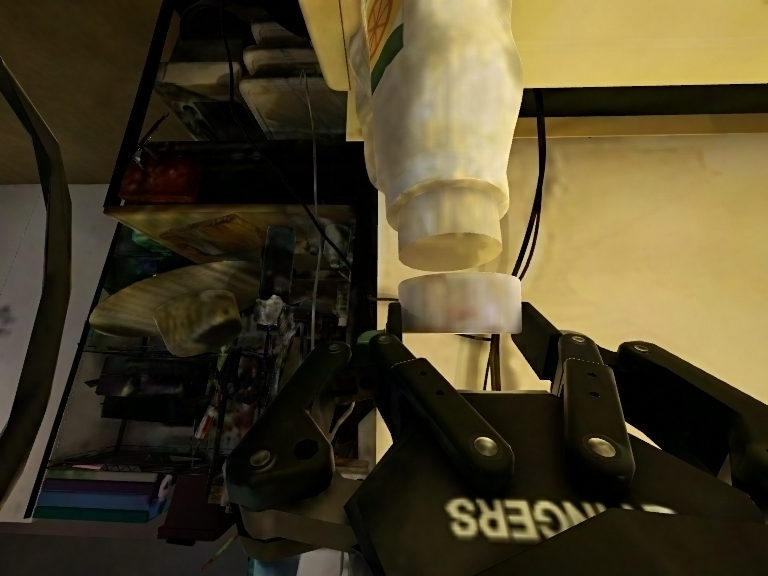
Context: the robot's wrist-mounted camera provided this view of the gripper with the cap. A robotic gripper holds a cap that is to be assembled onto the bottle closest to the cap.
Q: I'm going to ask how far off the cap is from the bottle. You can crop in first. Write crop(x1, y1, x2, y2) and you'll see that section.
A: crop(340, 180, 540, 380)
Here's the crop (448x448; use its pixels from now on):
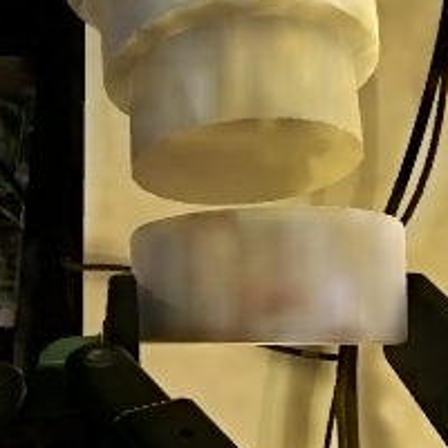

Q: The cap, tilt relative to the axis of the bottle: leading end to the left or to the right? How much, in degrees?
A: Right, 3°

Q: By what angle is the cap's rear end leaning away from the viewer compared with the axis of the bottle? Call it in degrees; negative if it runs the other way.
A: 7

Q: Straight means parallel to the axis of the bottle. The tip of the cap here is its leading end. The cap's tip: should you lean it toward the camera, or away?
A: away

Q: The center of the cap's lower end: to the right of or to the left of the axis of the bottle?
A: Right

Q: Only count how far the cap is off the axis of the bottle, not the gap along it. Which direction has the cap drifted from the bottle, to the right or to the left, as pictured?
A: It has drifted to the right.
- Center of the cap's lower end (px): [261, 230]
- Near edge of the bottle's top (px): [238, 119]
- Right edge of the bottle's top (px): [365, 156]
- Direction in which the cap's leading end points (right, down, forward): [0.00, -0.99, 0.15]
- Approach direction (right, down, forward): [-0.01, -0.96, 0.28]
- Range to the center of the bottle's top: 17.2 cm
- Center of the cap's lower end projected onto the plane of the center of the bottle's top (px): [255, 167]
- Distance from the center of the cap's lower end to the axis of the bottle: 2.8 mm
